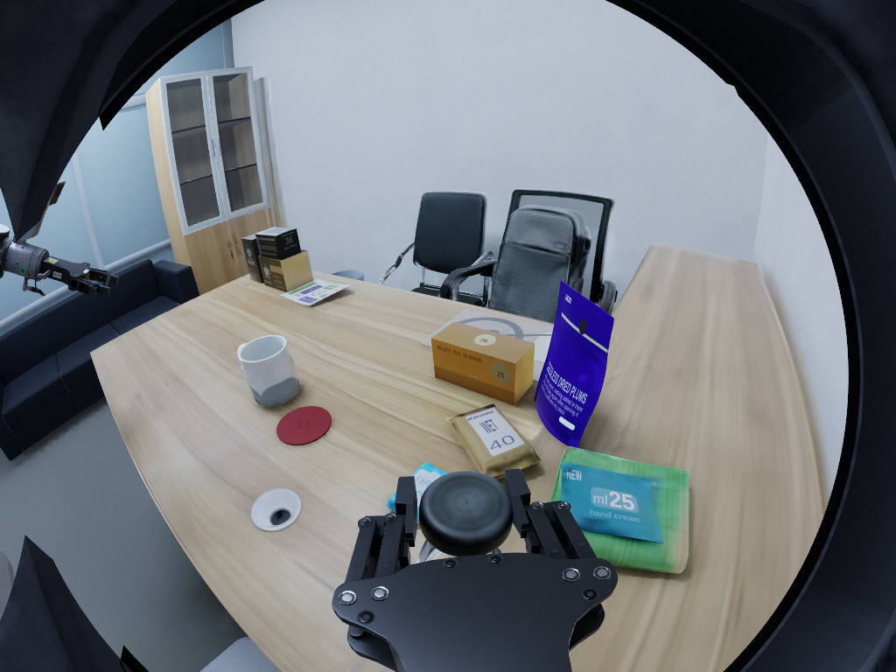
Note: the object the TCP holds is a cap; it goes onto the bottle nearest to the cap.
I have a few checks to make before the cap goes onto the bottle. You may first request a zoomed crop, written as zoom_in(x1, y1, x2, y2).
zoom_in(380, 430, 570, 620)
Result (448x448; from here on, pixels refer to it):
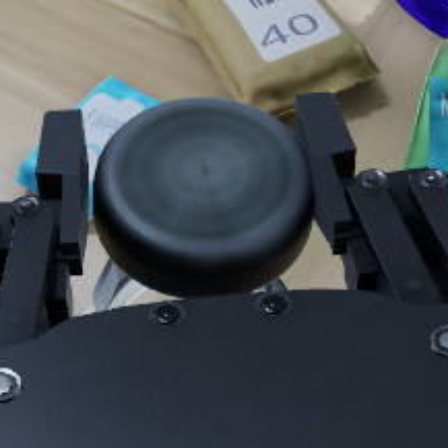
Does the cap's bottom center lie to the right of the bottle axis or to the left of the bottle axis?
right
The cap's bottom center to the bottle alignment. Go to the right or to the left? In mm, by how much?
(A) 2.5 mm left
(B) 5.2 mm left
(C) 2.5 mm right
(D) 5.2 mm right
B
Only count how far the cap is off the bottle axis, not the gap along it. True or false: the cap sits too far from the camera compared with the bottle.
True
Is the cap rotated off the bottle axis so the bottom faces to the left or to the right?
left
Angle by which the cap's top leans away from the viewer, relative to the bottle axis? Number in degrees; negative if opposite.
0
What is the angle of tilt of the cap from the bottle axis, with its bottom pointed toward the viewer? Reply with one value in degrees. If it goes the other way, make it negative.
0
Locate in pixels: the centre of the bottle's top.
(183, 296)
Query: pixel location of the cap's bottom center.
(203, 210)
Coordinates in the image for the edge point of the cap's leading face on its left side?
(93, 213)
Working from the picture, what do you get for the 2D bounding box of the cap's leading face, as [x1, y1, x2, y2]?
[93, 129, 312, 301]
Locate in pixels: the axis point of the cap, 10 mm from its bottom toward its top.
(205, 179)
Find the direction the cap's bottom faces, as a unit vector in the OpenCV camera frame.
[-0.01, 0.88, 0.48]
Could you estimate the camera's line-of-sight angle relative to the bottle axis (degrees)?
29
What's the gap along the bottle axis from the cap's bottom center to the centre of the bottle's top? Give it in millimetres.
15.6 mm
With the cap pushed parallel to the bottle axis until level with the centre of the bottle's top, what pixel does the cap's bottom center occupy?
(205, 252)
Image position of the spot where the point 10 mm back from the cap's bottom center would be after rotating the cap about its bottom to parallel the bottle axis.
(201, 180)
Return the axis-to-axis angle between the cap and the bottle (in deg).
4
